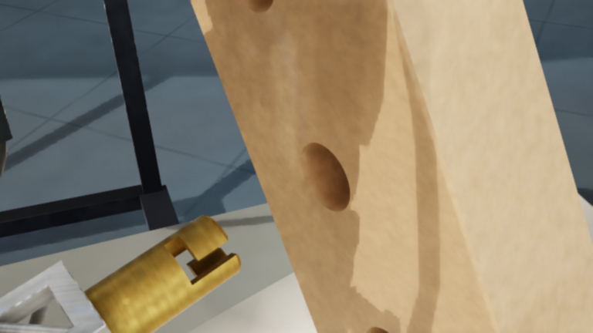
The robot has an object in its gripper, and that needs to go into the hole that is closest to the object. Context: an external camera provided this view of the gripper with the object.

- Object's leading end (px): [222, 241]
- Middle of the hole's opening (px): [324, 177]
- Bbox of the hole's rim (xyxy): [300, 142, 350, 211]
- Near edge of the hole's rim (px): [342, 167]
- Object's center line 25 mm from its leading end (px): [124, 308]
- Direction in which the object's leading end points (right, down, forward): [0.78, -0.51, 0.37]
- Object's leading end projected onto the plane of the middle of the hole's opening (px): [330, 184]
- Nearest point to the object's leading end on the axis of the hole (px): [216, 233]
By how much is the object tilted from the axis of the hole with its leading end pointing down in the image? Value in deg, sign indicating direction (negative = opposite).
-6.0
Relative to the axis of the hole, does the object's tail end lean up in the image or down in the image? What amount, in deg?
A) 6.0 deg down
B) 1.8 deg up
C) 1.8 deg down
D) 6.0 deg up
A
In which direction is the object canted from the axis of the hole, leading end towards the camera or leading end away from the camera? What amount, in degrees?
Towards, 8.4 deg
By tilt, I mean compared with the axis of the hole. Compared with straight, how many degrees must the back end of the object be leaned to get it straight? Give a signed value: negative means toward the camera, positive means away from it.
-8.4°
